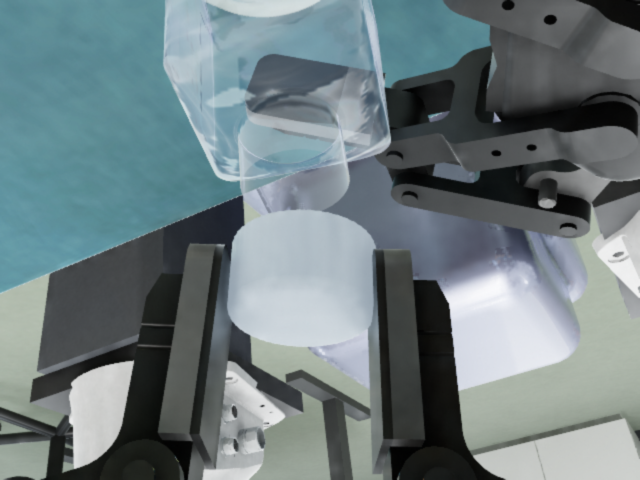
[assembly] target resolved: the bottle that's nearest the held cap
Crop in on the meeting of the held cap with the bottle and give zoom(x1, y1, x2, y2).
zoom(130, 10, 520, 400)
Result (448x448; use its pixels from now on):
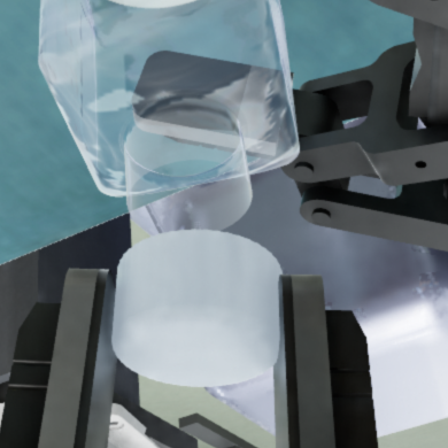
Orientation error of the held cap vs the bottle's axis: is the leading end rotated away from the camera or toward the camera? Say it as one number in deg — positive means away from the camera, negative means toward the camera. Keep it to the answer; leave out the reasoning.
-1
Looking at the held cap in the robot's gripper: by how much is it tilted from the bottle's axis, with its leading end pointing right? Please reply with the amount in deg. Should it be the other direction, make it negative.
7
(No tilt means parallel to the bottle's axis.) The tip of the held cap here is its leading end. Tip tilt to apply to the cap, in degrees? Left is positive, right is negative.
+7°
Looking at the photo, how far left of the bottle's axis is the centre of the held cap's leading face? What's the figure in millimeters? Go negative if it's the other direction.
0
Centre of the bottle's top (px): (182, 136)
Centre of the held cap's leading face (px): (200, 274)
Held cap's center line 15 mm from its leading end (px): (197, 350)
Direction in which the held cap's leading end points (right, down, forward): [0.02, -0.85, 0.53]
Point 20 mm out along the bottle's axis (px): (191, 214)
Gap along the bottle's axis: 34 mm
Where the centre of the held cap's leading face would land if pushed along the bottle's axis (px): (184, 134)
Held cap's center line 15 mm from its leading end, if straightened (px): (208, 349)
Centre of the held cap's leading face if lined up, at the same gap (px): (197, 276)
